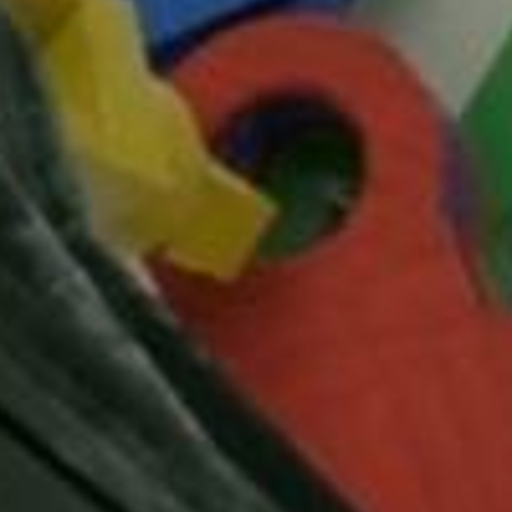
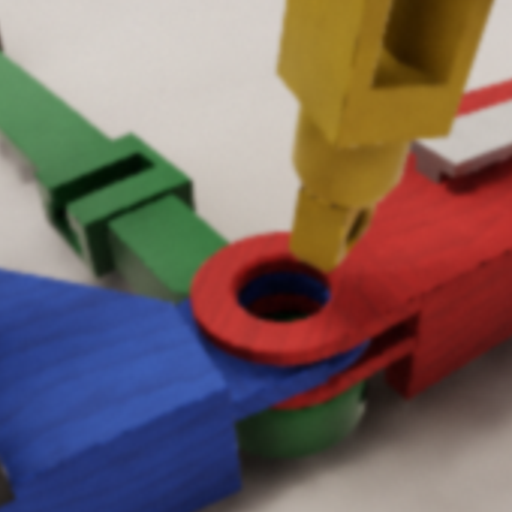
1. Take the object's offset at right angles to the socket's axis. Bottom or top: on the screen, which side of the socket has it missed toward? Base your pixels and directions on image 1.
bottom

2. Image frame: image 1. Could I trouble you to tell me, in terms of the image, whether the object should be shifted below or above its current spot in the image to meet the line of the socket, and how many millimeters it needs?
Above, 7.4 mm

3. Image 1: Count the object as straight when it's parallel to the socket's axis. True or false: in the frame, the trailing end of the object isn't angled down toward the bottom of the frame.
False

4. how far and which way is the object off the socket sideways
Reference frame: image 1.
3.7 mm left

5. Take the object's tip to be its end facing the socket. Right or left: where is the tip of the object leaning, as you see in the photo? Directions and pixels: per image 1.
right
